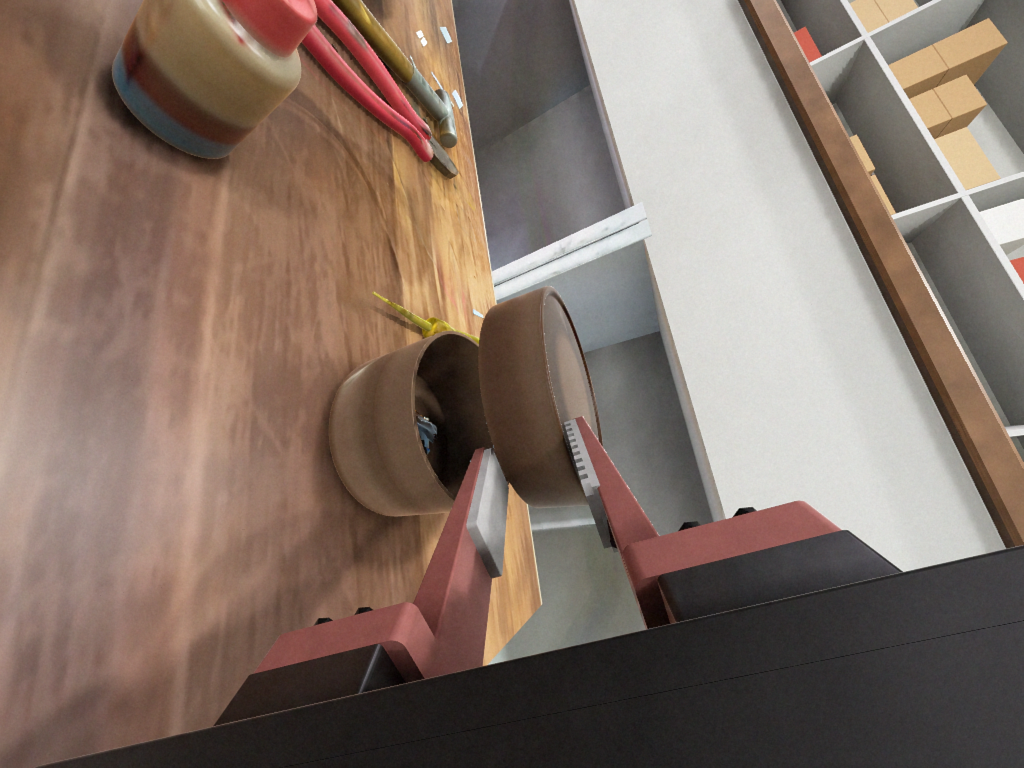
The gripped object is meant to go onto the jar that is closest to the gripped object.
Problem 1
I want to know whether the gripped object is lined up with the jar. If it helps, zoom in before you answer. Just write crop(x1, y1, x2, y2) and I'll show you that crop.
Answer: crop(320, 220, 660, 560)
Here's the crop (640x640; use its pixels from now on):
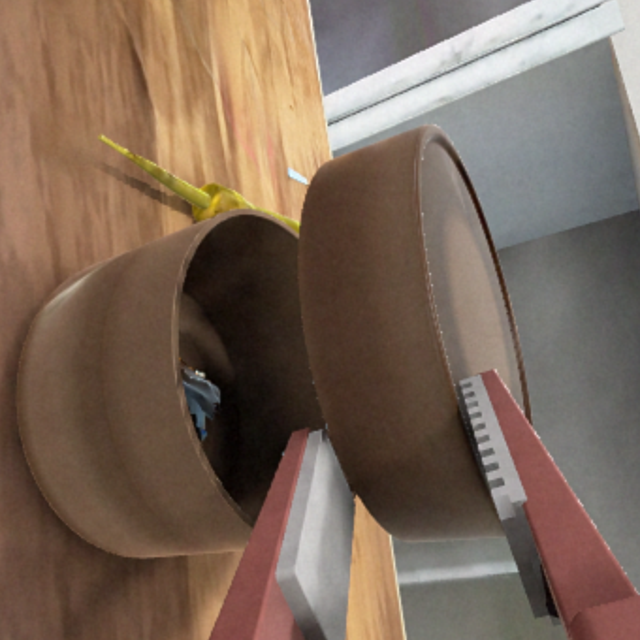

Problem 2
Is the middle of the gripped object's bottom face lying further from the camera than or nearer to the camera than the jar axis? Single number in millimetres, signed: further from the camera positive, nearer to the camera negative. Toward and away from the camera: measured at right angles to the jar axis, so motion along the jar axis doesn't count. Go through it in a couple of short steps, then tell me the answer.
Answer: Leading end at [390, 342], jar at [292, 368]
Gap along the axis ≈ 34.3 mm
Pushed straight on, it lands at [280, 369]
Its miss has a component of 11.4 px nearer to the camera
Scale that way ≈ 1.86 px/mm
Offset = 11.4 / 1.86 = 6.1 mm
Answer: -6.1

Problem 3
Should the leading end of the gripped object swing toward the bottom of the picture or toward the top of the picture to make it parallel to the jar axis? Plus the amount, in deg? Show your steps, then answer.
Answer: Leading end at [390, 342]
20 mm back along its center line: [465, 326]
If it were straight, that would be at [463, 325]
The difference has a component of 2.0 px toward the bottom of the picture
At about 4.05 px/mm, that's 2.0 / 4.05 = 0.5 mm
Its rear end leans asin(0.5 / 20) = 1° that way, so its leading end points toward the top of the picture
Answer: down, 1°

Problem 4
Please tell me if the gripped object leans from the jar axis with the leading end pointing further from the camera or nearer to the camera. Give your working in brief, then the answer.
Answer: If it were straight, the gripped object would be seen about 68° from end-on
It's seen about 71° from end-on
Its rear end leans 71 - 68 = 3° further from the camera, so its leading end points nearer to the camera
Answer: nearer
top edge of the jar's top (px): [254, 208]
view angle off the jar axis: 59°
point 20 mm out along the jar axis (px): [352, 354]
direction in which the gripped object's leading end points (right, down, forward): [-0.91, 0.22, 0.36]
